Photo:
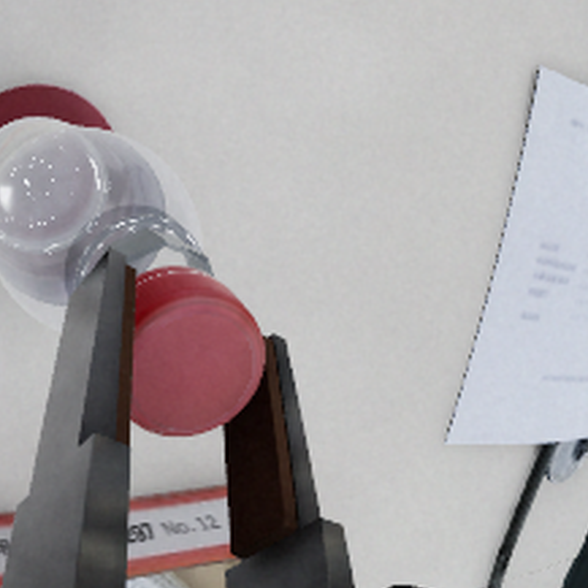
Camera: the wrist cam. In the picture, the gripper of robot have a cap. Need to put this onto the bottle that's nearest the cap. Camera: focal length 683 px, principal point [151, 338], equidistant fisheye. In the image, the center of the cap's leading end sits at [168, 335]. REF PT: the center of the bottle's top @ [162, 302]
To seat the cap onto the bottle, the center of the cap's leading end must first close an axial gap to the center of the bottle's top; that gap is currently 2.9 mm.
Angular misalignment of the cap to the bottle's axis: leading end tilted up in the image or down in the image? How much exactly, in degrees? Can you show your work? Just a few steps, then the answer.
Leading end at [168, 335]
10 mm back along its center line: [181, 355]
If it were straight, that would be at [183, 352]
The difference has a component of 2.6 px down in the image
At about 4.63 px/mm, that's 2.6 / 4.63 = 0.6 mm
Its back end leans asin(0.6 / 10) = 3° that way, so its leading end points up in the image
Final answer: up, 3°
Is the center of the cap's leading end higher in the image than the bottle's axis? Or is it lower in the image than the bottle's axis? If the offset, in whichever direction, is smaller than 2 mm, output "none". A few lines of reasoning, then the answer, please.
Leading end at [168, 335], bottle at [162, 302]
Gap along the axis ≈ 2.9 mm
Pushed straight on, it lands at [164, 331]
Its miss has a component of 29.2 px down in the image
Scale that way ≈ 4.39 px/mm
Offset = 29.2 / 4.39 = 6.7 mm
Final answer: lower
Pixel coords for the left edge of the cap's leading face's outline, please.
[94, 342]
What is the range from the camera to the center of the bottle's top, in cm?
14.6 cm
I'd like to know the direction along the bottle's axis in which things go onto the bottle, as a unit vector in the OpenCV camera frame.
[-0.29, -0.34, 0.90]
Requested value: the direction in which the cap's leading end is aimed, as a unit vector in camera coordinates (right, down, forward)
[-0.24, -0.40, 0.89]
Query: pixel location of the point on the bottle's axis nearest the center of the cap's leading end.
[167, 306]
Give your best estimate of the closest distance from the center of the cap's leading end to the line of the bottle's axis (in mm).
6.6 mm
